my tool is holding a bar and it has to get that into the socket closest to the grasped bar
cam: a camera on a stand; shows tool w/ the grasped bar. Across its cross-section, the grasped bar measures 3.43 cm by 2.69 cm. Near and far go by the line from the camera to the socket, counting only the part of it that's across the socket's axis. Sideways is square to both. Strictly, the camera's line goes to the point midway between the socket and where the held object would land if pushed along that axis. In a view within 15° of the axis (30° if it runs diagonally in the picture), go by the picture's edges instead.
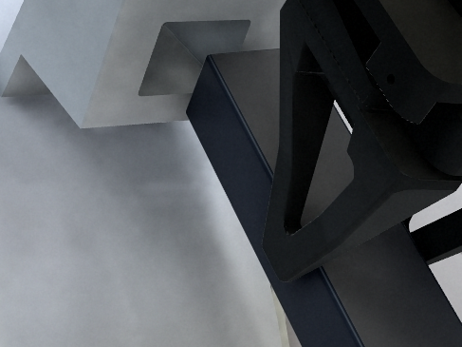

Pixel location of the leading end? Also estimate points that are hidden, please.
(241, 78)
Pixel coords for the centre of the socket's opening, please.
(194, 57)
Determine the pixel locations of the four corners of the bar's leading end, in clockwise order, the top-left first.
(205, 52), (301, 44), (275, 102), (183, 112)
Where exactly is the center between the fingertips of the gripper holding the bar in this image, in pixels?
(324, 264)
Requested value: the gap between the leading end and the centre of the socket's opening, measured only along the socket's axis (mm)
6 mm
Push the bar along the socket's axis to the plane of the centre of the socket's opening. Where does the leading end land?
(231, 67)
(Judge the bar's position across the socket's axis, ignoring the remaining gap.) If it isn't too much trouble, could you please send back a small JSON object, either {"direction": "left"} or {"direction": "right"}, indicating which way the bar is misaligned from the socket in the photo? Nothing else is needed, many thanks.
{"direction": "right"}
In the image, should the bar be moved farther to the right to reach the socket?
No
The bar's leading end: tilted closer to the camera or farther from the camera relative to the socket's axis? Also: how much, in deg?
Closer, 1 deg
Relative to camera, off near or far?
Far
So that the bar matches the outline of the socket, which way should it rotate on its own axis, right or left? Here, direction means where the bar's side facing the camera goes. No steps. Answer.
Right
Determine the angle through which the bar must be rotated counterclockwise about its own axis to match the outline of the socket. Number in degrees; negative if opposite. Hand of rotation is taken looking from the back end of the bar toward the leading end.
-9
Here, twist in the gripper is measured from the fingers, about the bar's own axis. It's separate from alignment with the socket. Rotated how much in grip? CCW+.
+11°
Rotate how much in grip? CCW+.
-11°
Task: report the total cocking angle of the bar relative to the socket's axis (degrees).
12 deg
